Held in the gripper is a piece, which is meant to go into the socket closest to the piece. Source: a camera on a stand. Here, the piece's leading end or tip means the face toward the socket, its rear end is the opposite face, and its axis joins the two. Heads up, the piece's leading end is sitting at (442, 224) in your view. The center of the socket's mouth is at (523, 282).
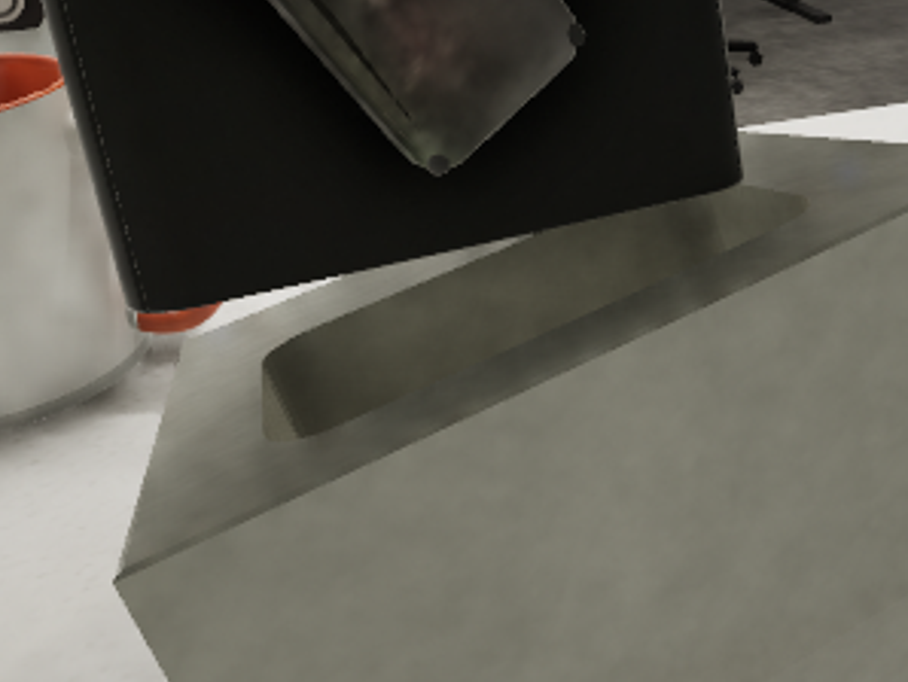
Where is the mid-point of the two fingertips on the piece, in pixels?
(455, 111)

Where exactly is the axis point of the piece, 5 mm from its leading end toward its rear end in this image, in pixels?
(434, 188)

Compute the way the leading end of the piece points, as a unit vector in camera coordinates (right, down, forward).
[0.16, 0.97, 0.21]

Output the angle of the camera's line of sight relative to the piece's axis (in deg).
82°

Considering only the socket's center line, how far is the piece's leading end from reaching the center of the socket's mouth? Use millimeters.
13 mm

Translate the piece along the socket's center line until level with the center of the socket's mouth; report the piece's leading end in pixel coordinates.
(474, 306)

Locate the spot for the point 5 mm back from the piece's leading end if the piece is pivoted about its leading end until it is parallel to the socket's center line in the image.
(428, 190)

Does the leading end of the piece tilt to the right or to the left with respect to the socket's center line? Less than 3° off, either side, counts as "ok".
left

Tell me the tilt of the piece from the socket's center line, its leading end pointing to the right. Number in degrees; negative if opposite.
-10

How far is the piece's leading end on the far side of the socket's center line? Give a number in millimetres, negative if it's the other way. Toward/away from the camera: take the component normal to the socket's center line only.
-3

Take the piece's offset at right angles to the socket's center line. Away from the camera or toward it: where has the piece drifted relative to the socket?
Toward it

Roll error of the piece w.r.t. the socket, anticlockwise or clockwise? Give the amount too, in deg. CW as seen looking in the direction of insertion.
anticlockwise, 1°

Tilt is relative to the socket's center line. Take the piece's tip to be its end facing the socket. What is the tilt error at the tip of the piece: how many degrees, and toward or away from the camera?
2° toward the camera

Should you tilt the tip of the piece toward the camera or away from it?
away
